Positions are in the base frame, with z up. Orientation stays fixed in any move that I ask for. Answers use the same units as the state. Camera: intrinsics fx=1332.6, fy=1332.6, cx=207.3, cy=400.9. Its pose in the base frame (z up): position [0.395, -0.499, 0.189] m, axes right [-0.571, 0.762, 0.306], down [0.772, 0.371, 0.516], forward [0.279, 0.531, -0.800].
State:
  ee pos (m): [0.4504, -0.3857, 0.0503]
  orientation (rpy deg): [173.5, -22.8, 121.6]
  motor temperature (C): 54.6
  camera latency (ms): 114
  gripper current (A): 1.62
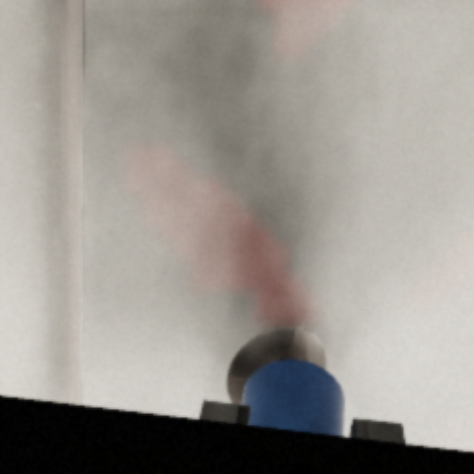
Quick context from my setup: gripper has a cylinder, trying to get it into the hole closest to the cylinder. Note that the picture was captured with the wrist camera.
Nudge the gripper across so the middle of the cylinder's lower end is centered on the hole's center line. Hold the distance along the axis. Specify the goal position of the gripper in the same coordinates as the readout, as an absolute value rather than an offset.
[0.4502, -0.3860, 0.0503]
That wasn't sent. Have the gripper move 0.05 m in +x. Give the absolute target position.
[0.5004, -0.3857, 0.0503]
